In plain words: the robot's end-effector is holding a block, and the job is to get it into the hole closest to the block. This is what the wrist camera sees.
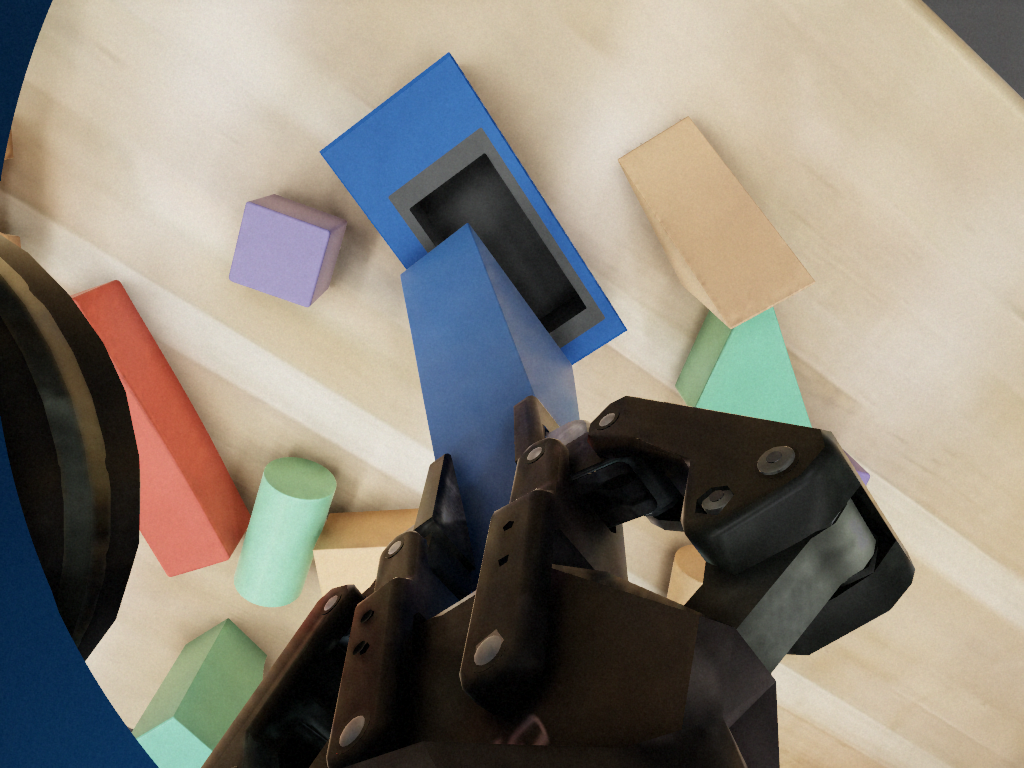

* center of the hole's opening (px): [500, 260]
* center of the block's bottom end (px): [487, 320]
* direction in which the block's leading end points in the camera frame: [0.03, -0.32, 0.95]
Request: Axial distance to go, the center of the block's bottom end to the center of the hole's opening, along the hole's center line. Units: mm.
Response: Hard to tell when looking along the axis: about 0 to 13 mm. A look from the side would settle it.
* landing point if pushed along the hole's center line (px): [488, 316]
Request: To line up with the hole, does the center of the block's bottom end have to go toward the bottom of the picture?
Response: no
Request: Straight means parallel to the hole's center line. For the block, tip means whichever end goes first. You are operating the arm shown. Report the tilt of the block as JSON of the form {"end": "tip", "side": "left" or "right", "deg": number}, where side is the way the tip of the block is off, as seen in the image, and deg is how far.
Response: {"end": "tip", "side": "right", "deg": 2.5}
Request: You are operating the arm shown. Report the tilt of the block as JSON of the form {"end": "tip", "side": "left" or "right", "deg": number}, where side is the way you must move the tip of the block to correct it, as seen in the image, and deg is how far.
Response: {"end": "tip", "side": "left", "deg": 2.5}
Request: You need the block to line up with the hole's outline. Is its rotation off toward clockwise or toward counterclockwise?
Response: It's off toward counterclockwise.
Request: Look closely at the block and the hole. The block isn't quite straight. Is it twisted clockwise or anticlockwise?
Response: anticlockwise
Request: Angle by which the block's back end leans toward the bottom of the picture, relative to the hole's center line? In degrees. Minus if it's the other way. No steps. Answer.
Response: -2.3
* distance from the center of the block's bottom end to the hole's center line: 25.2 mm
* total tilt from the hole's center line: 3.4°
